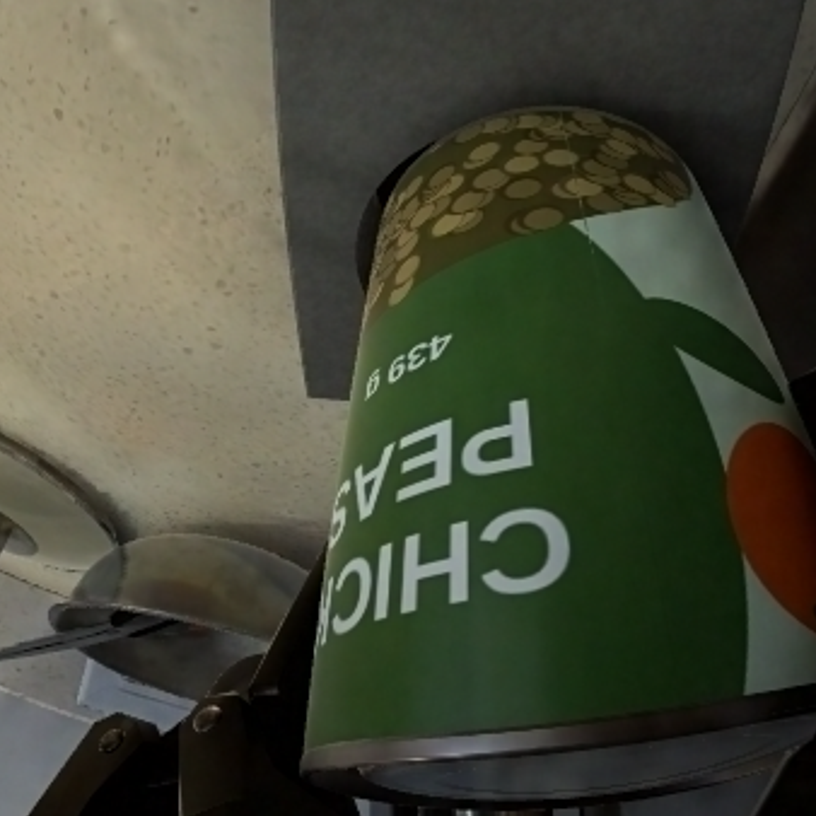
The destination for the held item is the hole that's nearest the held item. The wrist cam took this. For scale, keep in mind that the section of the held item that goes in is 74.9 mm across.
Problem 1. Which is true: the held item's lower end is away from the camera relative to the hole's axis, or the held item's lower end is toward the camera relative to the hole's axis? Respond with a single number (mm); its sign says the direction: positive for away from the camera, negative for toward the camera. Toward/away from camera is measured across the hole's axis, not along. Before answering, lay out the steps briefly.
Leading end at (544, 250), hole at (518, 263)
Gap along the axis ≈ 2.6 mm
Pushed straight in, it lands at (543, 243)
Its miss has a component of 16.2 px toward the camera
Scale that way ≈ 3.31 px/mm
Offset = 16.2 / 3.31 = 4.9 mm
=> -4.9
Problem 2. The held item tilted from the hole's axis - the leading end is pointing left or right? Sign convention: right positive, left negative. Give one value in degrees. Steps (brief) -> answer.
Leading end at (544, 250)
50 mm back along its center line: (567, 430)
If it were straight, that would be at (574, 427)
The difference has a component of 6.8 px left
At about 5.82 px/mm, that's 6.8 / 5.82 = 1.2 mm
Its tail end leans asin(1.2 / 50) = 1° that way, so its leading end points right
=> 1
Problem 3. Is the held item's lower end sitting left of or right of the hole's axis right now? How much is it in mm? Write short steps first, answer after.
Leading end at (544, 250), hole at (518, 263)
Gap along the axis ≈ 2.6 mm
Pushed straight in, it lands at (543, 243)
Its miss has a component of 27.4 px right
Scale that way ≈ 4.32 px/mm
Offset = 27.4 / 4.32 = 6.3 mm
=> 6.3 mm right
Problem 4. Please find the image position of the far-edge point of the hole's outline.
(535, 368)
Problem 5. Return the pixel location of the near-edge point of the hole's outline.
(496, 121)
